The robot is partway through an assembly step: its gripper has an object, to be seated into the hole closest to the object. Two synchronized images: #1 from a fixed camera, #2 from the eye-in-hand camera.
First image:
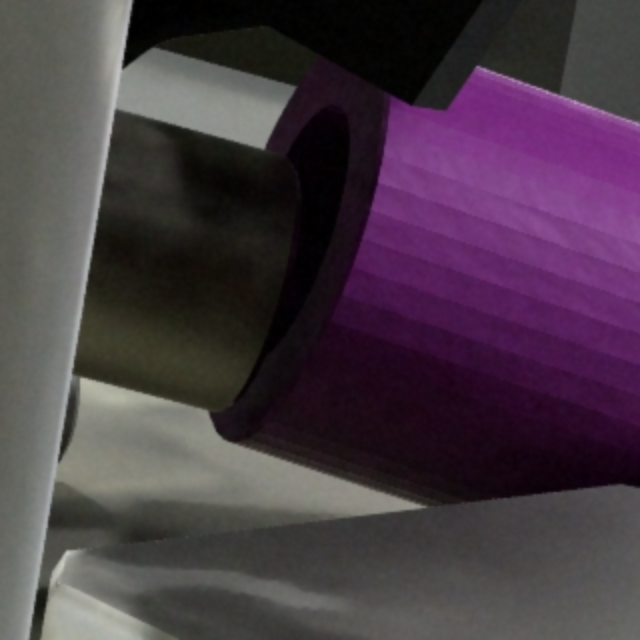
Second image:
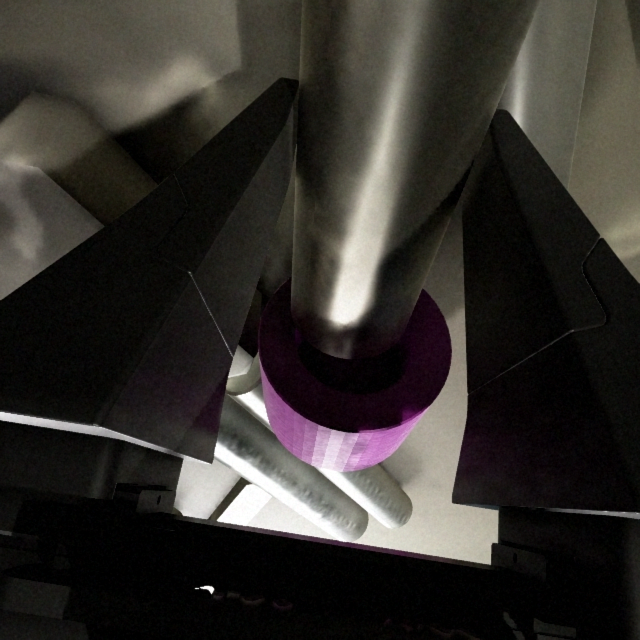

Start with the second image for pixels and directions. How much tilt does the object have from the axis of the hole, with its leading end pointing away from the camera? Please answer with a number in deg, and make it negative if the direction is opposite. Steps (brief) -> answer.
Leading end at (349, 309)
50 mm back along its center line: (379, 171)
If it were straight, that would be at (377, 182)
The difference has a component of 11.9 px farther from the camera
At about 3.61 px/mm, that's 11.9 / 3.61 = 3.3 mm
Its rear end leans asin(3.3 / 50) = 4° that way, so its leading end points closer to the camera
So: -4
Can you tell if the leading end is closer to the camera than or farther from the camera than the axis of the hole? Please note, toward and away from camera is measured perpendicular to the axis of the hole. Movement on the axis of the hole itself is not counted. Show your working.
The second image: leading end at (349, 309), hole at (355, 336)
The first image: leading end at (257, 285), hole at (292, 232)
Let g be the gap along the axis, d the offset away from the second image's camera, and s the offset to the right in the second image
s ≈ -3.6 mm
In the second image it looks 7.0 mm out along the axis: 0.47 g + 0.88 d + 0.02 s = 7.0
In the first image it looks 2.0 mm out along the axis: 0.96 g + 0.12 d + 0.25 s = 2.0
Solving: g = 2.2 mm, d = 6.9 mm
So: Farther
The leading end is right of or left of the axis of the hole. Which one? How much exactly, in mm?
Left, 3.6 mm
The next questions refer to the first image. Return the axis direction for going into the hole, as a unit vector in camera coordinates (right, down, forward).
[0.92, 0.32, 0.23]
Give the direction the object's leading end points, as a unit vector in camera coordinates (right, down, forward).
[0.94, 0.26, 0.21]
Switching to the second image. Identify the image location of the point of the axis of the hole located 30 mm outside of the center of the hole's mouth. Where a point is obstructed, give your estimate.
(371, 277)
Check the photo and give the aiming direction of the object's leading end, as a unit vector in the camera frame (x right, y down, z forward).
[-0.07, 0.54, 0.84]
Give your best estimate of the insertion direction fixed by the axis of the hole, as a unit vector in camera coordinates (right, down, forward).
[-0.06, 0.49, 0.87]
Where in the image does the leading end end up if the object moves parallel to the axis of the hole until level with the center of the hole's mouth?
(348, 313)
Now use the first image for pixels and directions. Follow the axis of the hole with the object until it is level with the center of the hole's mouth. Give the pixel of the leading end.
(273, 290)
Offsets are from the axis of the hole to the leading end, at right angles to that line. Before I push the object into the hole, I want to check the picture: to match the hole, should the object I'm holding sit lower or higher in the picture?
higher
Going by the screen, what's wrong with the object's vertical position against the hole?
It's low
